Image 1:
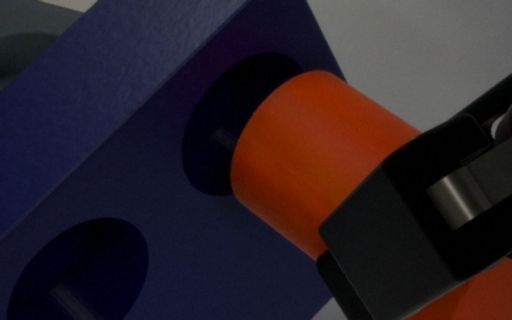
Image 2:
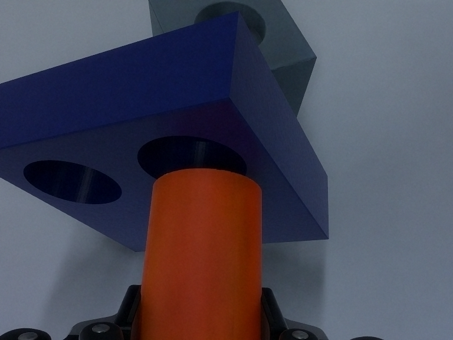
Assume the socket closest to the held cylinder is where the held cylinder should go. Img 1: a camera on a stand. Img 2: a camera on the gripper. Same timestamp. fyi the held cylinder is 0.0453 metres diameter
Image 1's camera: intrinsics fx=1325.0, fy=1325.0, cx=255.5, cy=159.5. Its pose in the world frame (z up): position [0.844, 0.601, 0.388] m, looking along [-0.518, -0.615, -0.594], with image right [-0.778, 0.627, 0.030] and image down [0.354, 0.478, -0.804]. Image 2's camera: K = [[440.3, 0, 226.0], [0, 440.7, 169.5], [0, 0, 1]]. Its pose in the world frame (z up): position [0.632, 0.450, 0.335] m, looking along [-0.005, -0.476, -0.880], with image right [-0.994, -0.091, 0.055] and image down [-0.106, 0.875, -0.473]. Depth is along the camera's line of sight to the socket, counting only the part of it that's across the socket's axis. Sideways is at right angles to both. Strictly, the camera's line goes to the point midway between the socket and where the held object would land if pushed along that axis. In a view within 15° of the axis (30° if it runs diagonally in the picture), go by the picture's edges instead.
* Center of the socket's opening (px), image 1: (247, 125)
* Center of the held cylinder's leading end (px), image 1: (289, 140)
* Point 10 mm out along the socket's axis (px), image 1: (269, 142)
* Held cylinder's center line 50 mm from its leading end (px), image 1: (417, 232)
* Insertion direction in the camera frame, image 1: [-0.63, -0.48, 0.62]
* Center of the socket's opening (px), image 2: (192, 165)
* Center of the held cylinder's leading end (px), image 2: (207, 191)
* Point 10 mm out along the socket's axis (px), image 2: (189, 187)
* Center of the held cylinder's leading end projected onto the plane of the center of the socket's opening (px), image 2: (210, 170)
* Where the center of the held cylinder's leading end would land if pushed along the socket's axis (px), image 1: (267, 124)
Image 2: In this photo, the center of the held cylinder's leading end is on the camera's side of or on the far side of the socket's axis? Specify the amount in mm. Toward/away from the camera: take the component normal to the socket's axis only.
Far side, 2.3 mm
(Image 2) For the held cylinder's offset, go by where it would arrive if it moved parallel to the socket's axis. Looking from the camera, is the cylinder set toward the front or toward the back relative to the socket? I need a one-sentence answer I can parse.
It is set toward the back.
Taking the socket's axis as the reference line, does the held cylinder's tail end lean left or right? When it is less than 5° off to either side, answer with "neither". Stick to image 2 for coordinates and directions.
neither
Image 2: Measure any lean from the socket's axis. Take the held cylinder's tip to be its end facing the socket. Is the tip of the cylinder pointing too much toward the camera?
Yes
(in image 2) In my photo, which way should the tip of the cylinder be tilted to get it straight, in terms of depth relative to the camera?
Away from the camera
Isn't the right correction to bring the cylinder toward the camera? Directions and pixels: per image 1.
Yes
